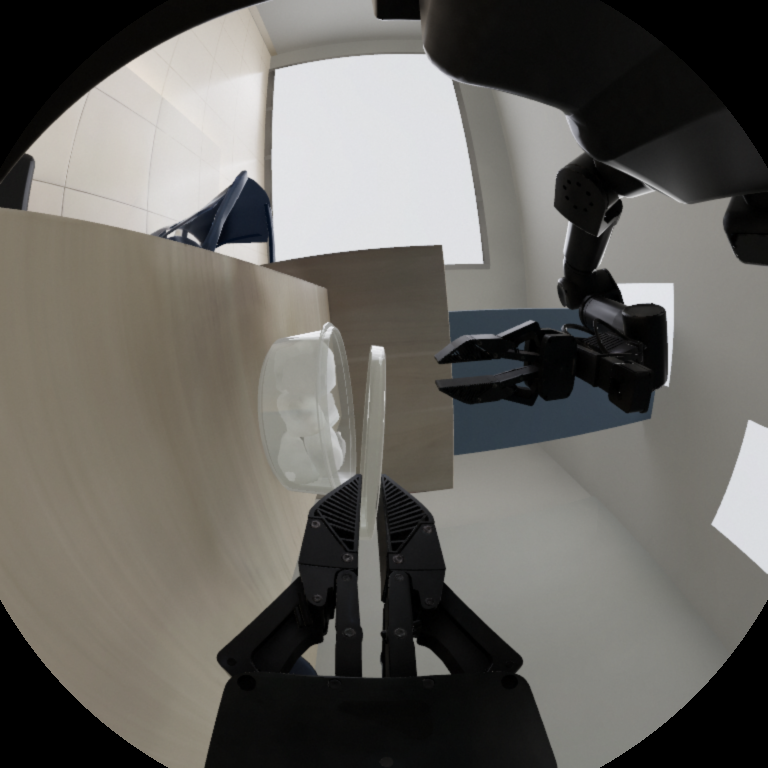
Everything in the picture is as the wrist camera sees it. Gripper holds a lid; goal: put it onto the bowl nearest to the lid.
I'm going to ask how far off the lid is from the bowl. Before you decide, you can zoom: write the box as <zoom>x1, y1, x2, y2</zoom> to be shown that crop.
<zoom>210, 260, 610, 660</zoom>
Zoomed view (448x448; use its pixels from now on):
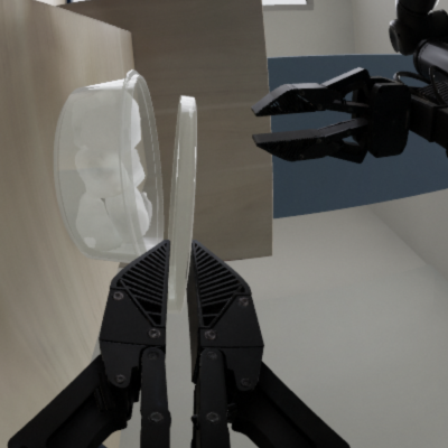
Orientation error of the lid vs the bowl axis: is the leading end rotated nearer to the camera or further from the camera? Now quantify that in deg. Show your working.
If it were straight, the lid would be seen about 85° from end-on
It's seen about 91° from end-on
Its back end leans 91 - 85 = 6° further from the camera, so its leading end points nearer to the camera
=> nearer, 6°
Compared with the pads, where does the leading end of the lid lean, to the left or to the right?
left
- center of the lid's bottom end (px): (171,204)
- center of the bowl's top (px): (150,170)
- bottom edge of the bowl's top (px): (159,266)
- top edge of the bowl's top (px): (144,77)
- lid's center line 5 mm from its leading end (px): (178,204)
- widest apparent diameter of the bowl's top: 194 px
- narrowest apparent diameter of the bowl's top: 30 px
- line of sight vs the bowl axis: 82°
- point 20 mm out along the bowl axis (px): (176,168)
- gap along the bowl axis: 15.2 mm
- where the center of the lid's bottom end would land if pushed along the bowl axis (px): (150,205)
